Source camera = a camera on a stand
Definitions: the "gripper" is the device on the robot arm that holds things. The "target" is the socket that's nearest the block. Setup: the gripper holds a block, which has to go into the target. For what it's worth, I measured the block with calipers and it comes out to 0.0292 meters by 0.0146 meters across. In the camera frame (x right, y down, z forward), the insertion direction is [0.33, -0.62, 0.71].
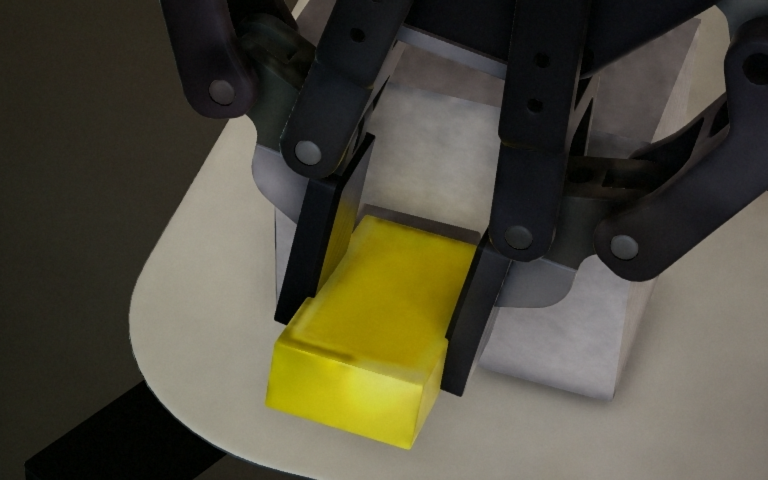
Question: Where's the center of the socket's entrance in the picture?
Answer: (405, 246)
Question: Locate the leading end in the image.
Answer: (424, 261)
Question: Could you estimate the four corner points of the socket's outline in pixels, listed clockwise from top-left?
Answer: (334, 195), (481, 232), (476, 296), (333, 259)
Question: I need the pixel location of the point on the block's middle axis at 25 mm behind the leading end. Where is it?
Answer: (393, 313)
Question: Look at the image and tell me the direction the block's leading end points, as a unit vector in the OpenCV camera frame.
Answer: [0.27, -0.41, 0.87]
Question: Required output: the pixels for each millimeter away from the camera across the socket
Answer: 3.3
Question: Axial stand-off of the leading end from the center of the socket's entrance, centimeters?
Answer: 0.39 cm
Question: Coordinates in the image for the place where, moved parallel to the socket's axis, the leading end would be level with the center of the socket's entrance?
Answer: (430, 250)
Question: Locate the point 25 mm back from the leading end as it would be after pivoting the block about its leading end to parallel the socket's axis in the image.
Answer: (385, 337)
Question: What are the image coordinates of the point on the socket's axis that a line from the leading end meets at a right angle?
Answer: (399, 257)
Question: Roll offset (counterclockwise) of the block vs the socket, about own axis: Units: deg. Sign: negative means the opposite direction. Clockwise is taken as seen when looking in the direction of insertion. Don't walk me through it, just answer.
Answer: -4
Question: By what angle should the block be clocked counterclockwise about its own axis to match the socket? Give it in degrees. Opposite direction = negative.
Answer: 4
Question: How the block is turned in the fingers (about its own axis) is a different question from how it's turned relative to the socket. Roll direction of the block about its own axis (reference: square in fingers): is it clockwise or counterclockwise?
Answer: counterclockwise
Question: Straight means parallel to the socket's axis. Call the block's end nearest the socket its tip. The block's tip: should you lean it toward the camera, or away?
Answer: toward
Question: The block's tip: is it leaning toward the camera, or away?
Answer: away
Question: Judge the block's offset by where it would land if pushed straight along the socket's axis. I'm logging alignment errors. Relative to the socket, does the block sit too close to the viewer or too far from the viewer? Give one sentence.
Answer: It sits too close to the viewer.
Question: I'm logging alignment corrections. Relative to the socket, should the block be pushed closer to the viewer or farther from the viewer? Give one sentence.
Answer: It should be pushed farther from the viewer.
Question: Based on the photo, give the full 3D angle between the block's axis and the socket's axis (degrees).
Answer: 15
